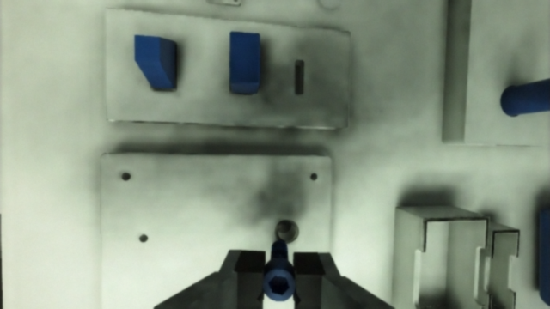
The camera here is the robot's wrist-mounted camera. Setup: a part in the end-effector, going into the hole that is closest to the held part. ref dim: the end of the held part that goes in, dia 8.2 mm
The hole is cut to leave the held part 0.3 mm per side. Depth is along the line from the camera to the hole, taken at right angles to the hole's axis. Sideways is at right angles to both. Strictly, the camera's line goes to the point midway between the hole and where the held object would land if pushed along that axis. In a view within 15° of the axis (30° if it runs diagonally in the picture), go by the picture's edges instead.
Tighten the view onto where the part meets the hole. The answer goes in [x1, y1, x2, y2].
[230, 200, 330, 300]
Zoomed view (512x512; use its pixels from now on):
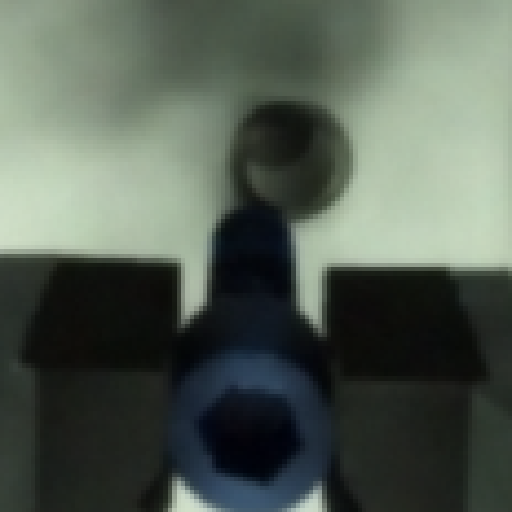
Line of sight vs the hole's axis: 25°
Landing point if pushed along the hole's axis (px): [249, 232]
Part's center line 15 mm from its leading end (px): [249, 330]
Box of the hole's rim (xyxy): [248, 122, 334, 208]
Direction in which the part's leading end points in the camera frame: [0.04, -0.04, 1.00]
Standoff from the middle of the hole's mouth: 0.0022 m
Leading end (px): [252, 243]

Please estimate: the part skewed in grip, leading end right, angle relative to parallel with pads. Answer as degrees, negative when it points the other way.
1

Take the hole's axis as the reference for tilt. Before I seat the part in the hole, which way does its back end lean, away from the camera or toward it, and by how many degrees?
Toward the camera, by 3 degrees.

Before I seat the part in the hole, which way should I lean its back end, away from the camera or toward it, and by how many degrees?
Away from the camera, by 3 degrees.

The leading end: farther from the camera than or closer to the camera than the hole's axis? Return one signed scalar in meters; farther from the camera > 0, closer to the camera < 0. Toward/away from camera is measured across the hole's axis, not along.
0.0047
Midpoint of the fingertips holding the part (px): [250, 335]
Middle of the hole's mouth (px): [291, 165]

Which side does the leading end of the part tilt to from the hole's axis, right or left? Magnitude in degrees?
9° right
